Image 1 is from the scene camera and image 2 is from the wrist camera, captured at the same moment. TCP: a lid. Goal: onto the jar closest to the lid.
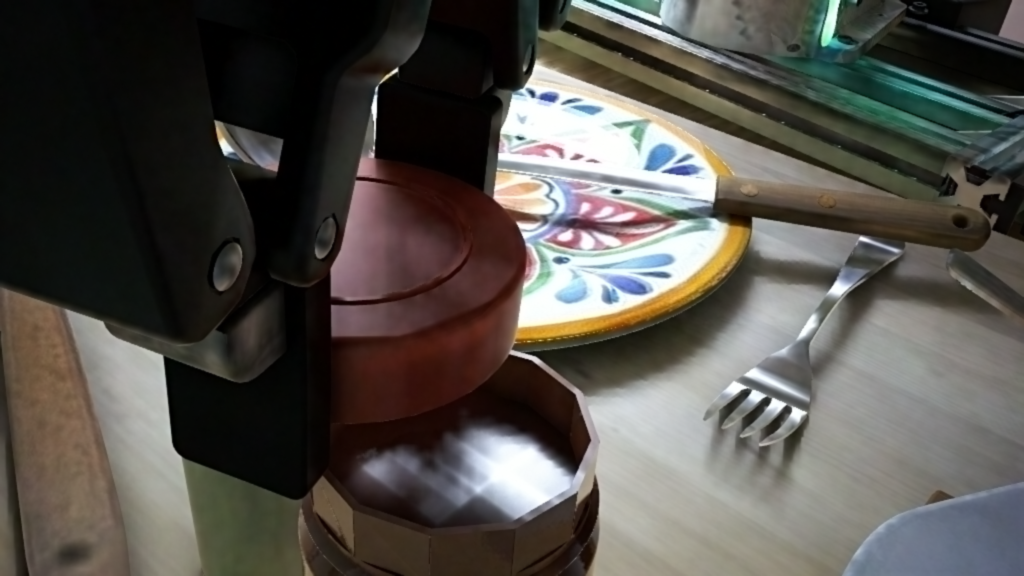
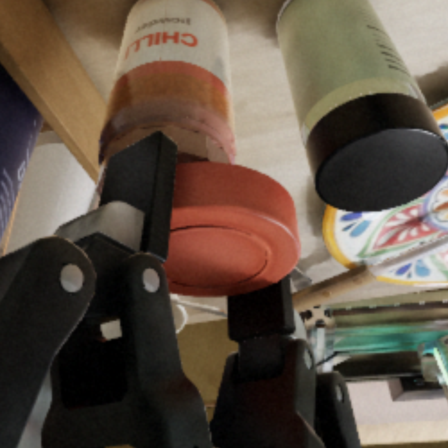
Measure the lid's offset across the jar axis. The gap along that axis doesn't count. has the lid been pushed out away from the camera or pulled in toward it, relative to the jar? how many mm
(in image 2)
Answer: pulled in toward the camera, 12.3 mm
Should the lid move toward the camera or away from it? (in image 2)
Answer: away
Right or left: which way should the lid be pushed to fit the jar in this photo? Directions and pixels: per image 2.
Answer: It should be pushed to the left.
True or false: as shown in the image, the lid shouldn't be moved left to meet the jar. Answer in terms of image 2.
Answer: False
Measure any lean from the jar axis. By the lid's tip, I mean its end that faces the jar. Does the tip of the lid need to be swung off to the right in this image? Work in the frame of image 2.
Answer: No.
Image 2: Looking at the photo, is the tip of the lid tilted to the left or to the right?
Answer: To the right.
